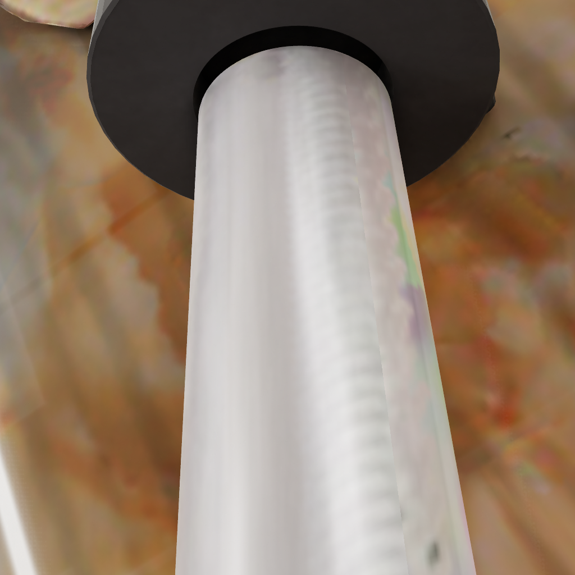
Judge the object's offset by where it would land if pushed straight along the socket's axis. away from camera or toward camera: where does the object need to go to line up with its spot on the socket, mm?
toward camera, 2 mm

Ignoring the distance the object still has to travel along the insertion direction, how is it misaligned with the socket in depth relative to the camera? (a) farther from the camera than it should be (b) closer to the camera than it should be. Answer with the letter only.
a
